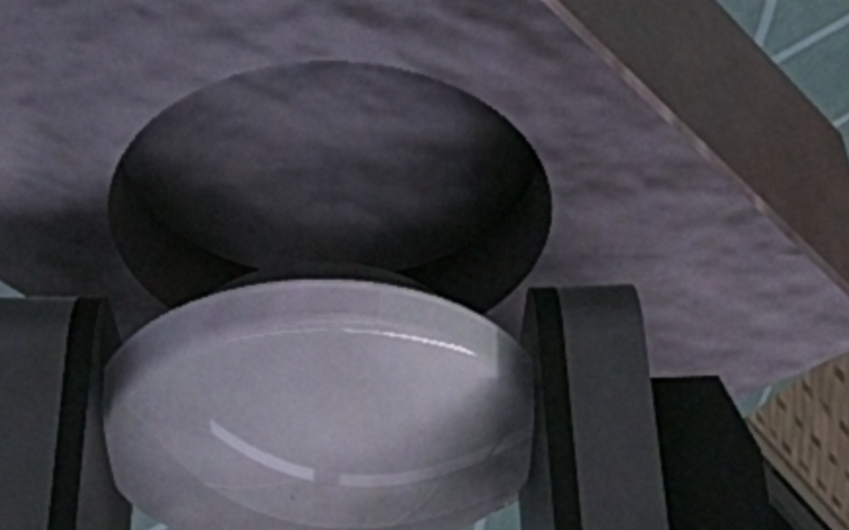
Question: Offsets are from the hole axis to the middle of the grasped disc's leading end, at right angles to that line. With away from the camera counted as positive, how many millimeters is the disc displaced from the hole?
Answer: 5.8 mm
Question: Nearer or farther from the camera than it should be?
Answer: farther
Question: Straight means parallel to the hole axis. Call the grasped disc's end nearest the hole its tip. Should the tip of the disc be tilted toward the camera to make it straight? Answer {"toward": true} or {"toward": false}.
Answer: {"toward": false}
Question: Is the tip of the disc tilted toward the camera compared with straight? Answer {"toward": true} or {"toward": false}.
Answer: {"toward": true}
